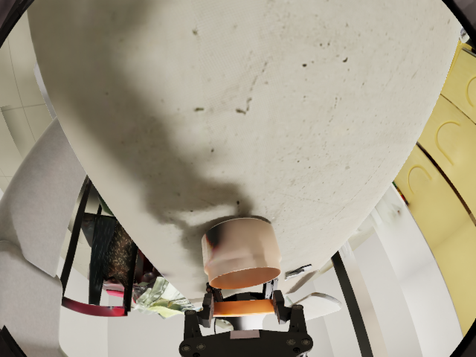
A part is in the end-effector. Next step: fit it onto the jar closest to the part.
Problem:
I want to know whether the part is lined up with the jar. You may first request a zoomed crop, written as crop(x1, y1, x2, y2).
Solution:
crop(140, 197, 300, 357)
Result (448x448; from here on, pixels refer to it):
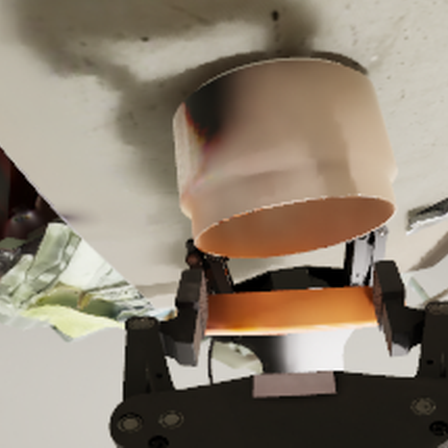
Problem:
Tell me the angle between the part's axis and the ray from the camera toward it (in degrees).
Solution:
86°
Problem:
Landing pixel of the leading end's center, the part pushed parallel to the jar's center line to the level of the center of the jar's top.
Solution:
(279, 238)
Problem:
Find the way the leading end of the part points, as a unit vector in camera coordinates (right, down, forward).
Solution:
[-0.05, -0.79, 0.61]
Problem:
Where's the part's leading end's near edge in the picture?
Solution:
(285, 290)
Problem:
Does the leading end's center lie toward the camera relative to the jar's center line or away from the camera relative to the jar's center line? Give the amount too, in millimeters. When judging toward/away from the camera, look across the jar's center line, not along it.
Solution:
Unclear from this view: somewhere between 1.0 mm toward and 13.0 mm away. I'd look again from closer, or from another side.
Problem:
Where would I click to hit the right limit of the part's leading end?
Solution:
(402, 288)
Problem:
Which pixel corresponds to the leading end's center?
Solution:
(290, 299)
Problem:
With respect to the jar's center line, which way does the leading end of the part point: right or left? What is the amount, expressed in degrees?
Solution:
right, 6°
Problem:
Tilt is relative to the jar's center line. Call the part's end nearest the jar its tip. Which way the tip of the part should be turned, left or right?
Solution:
It should be turned to the left.
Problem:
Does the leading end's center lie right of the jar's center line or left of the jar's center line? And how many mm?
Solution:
left, 7.5 mm
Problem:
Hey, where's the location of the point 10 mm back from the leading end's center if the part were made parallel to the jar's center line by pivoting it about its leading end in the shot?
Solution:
(294, 322)
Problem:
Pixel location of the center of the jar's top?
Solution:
(297, 231)
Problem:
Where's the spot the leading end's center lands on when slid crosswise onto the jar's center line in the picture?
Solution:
(308, 293)
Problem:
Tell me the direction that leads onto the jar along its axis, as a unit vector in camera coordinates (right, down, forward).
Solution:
[-0.15, -0.72, 0.67]
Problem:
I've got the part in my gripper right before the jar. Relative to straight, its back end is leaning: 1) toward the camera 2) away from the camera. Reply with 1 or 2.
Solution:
2
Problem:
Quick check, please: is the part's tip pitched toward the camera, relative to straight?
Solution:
Yes
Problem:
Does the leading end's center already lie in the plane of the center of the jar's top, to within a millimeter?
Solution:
no
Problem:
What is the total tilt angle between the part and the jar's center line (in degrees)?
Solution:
8°
